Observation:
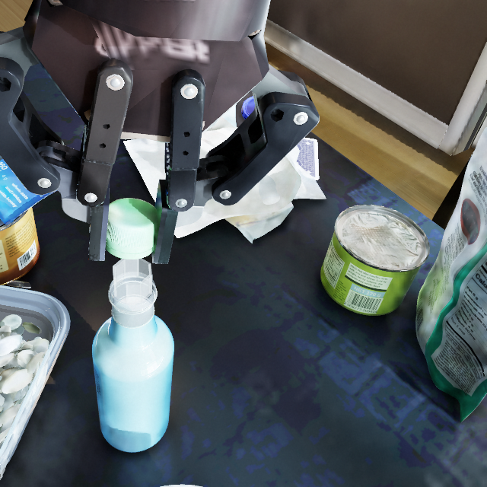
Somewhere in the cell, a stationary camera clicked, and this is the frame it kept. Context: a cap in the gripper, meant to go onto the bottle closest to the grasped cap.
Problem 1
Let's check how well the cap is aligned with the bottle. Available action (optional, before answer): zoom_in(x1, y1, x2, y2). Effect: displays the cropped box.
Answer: zoom_in(90, 190, 200, 300)
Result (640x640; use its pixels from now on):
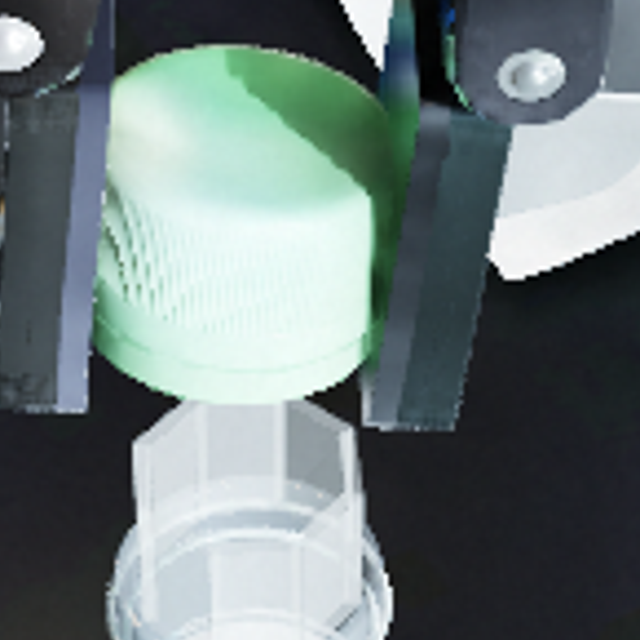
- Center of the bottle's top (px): (247, 469)
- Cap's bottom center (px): (229, 308)
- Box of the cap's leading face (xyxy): [77, 217, 378, 406]
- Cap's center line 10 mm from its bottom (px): (239, 213)
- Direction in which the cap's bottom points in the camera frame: [-0.21, 0.78, 0.60]
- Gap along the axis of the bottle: 18 mm
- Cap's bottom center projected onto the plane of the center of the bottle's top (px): (232, 456)
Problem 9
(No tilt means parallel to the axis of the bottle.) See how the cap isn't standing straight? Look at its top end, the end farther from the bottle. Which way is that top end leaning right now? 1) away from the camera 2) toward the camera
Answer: 1
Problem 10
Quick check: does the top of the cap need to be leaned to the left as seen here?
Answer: Yes.
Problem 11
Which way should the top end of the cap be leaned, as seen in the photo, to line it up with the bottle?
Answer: Left
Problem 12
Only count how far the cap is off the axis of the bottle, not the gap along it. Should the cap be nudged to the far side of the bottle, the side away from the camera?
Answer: No
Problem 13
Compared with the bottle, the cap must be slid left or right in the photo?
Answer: Right
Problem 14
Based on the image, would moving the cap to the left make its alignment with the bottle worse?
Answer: Yes
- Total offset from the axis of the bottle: 2 mm
